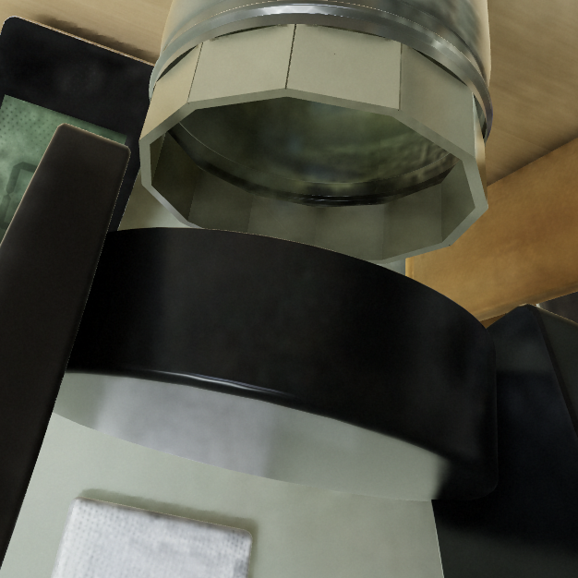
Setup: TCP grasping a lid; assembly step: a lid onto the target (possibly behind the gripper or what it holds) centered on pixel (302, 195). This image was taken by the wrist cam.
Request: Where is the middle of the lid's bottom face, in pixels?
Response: [261, 326]
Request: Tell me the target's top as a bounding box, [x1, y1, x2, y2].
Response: [139, 92, 488, 264]
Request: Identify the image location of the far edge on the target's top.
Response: [291, 261]
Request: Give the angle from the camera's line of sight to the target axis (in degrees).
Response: 62°
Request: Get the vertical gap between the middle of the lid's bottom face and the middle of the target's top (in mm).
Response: 17.4 mm
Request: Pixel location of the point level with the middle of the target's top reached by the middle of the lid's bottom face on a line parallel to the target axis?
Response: [279, 198]
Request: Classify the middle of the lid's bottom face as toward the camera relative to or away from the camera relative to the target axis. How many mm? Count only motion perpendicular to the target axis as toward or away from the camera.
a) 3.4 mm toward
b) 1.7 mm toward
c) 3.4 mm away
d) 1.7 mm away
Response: d
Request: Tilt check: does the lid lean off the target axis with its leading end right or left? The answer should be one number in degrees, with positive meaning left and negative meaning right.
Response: -1
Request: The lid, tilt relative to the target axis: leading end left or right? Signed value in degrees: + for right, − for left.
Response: 1
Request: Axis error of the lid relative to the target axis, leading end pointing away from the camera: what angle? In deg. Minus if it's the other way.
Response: 1
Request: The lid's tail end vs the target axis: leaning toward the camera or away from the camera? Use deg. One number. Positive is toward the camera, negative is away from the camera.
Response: 1
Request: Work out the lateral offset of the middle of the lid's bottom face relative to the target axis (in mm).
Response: 3.4 mm
